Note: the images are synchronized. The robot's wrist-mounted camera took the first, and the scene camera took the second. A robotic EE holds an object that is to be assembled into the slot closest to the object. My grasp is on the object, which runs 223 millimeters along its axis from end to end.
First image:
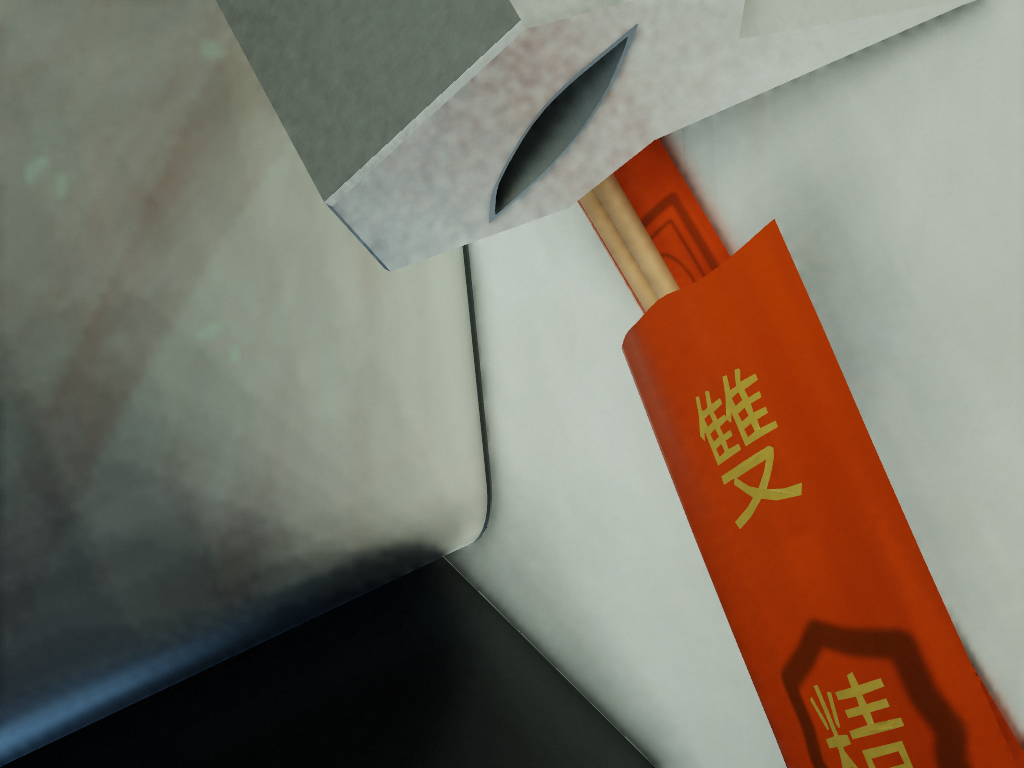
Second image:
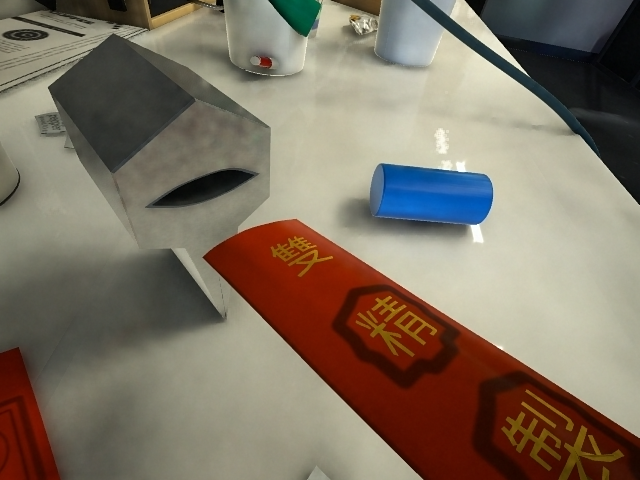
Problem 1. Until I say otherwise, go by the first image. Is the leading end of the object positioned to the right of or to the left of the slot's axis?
right

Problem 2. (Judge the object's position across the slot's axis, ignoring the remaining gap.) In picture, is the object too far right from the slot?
Yes

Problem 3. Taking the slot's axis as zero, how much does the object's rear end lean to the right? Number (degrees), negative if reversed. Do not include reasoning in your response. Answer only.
-8

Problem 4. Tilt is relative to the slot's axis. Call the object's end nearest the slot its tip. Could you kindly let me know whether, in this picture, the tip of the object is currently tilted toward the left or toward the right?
The tip is tilted toward the right.

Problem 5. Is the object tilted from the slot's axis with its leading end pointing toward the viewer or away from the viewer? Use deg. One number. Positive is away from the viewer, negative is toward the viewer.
+7

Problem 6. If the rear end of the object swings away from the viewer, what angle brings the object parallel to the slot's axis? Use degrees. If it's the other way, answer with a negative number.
+7
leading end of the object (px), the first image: (686, 284)
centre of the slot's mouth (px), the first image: (551, 136)
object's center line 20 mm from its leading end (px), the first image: (771, 489)
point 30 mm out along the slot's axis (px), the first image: (714, 414)
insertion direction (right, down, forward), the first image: [-0.48, -0.86, 0.18]
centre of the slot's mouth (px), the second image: (208, 187)
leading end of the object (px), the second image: (252, 234)
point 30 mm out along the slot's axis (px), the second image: (274, 256)
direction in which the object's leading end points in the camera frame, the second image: [-0.67, -0.45, 0.59]
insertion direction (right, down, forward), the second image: [-0.66, -0.58, 0.48]
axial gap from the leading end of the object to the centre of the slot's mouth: 18 mm
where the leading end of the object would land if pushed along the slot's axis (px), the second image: (214, 196)
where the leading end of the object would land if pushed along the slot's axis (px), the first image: (587, 117)
